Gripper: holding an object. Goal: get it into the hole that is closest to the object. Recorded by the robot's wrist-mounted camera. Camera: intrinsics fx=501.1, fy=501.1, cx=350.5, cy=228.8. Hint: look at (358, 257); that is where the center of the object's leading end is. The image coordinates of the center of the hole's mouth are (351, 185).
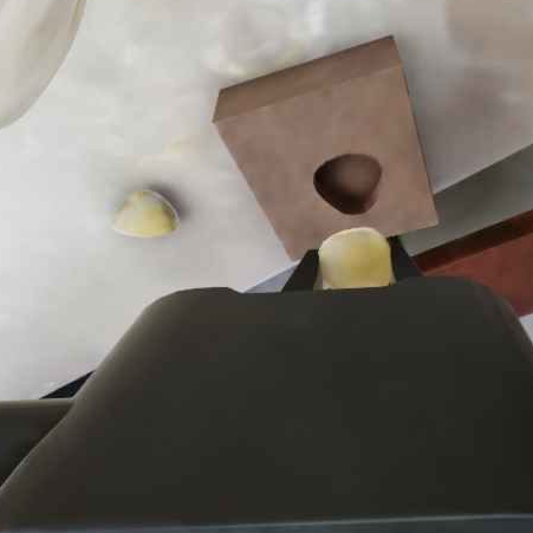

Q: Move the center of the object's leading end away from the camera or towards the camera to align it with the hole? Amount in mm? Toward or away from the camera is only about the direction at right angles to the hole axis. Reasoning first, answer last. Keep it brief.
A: Leading end at (358, 257), hole at (351, 185)
Gap along the axis ≈ 32.7 mm
Pushed straight in, it lands at (351, 196)
Its miss has a component of 10.4 px away from the camera
Scale that way ≈ 2.02 px/mm
Offset = 10.4 / 2.02 = 5.1 mm
Final answer: towards, 5.1 mm

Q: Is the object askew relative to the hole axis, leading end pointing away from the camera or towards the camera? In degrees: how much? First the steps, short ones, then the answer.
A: If it were straight, the object would be seen about 47° from end-on
It's seen about 35° from end-on
Its rear end leans 47 - 35 = 12° towards the camera, so its leading end points away from the camera
Final answer: away, 12 deg

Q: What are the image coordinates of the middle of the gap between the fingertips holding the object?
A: (350, 258)

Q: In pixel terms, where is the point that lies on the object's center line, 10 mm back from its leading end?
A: (359, 275)

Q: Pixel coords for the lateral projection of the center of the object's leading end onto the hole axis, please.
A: (358, 247)
